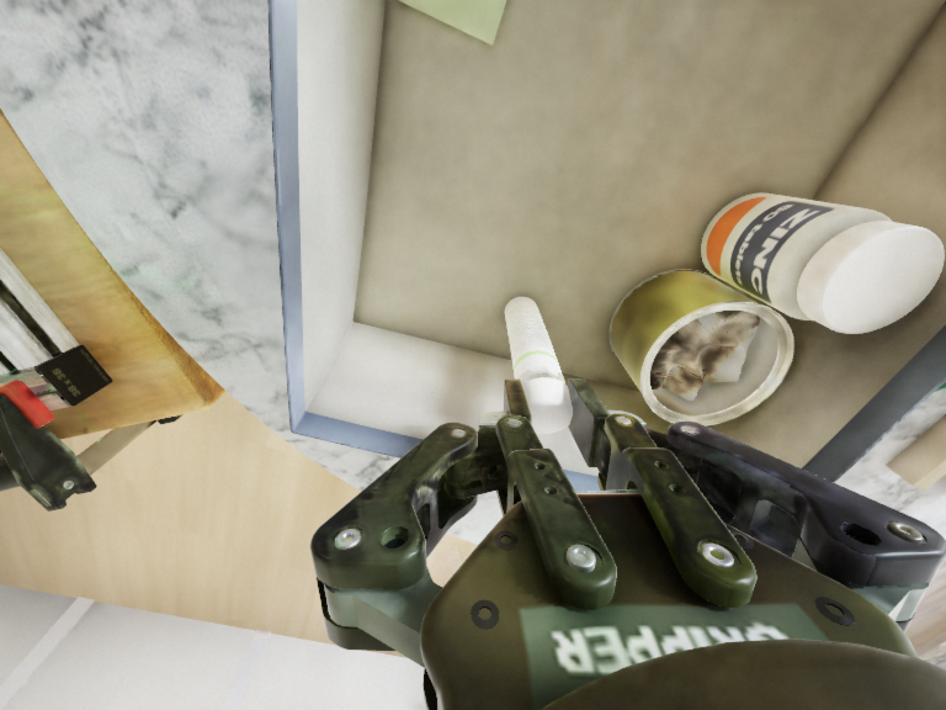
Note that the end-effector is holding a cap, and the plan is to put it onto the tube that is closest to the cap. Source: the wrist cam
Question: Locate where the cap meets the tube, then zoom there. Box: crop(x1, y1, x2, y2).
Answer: crop(480, 310, 610, 440)
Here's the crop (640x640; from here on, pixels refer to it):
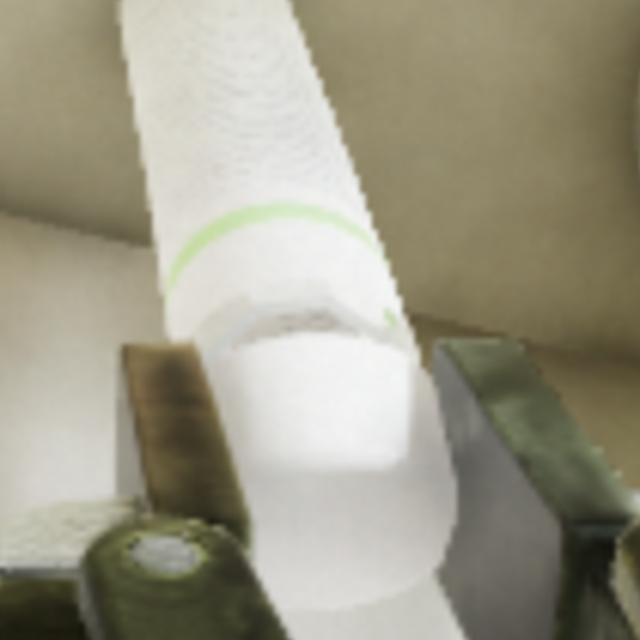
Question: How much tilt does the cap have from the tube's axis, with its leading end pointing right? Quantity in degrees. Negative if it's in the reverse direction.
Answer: +4.8
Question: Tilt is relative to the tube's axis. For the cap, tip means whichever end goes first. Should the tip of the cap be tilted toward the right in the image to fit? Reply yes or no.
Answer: no
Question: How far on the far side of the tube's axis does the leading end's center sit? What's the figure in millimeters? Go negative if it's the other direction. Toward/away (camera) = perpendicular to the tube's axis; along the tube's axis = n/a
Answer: -2.8
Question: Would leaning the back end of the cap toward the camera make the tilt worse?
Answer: No
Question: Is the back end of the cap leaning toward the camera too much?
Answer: No
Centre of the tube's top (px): [297, 378]
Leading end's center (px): [305, 418]
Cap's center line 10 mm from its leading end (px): [318, 504]
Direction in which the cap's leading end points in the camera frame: [0.01, -0.70, 0.72]
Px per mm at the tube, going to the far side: 8.3
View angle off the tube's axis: 35.0 degrees
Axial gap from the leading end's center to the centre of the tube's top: 10.6 mm
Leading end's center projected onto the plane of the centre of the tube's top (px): [288, 356]
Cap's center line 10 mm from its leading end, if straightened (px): [322, 483]
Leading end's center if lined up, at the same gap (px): [314, 441]
